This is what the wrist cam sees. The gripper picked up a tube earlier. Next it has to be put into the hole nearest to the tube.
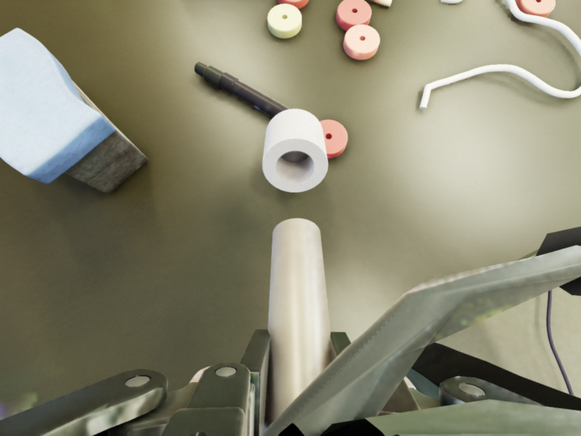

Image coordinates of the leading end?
(296, 234)

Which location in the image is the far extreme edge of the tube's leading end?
(296, 249)

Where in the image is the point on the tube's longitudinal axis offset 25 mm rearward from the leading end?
(297, 276)

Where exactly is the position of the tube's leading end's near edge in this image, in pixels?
(296, 217)

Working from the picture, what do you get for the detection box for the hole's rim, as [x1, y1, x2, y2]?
[275, 150, 314, 182]

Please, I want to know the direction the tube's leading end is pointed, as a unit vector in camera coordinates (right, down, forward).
[0.00, -0.72, 0.69]

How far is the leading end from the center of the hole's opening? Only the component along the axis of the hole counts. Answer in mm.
71.0 mm

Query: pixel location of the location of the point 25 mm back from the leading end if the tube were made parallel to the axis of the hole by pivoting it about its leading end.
(297, 276)

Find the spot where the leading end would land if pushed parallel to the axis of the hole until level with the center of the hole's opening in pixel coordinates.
(294, 156)

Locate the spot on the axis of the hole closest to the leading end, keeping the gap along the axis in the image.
(296, 245)

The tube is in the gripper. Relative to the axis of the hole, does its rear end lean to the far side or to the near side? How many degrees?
1° to the far side

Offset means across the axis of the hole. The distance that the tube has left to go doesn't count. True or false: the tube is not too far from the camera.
True

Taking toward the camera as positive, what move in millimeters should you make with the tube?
-8.9 mm

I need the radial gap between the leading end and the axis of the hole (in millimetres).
8.9

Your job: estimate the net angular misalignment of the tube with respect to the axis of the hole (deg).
1
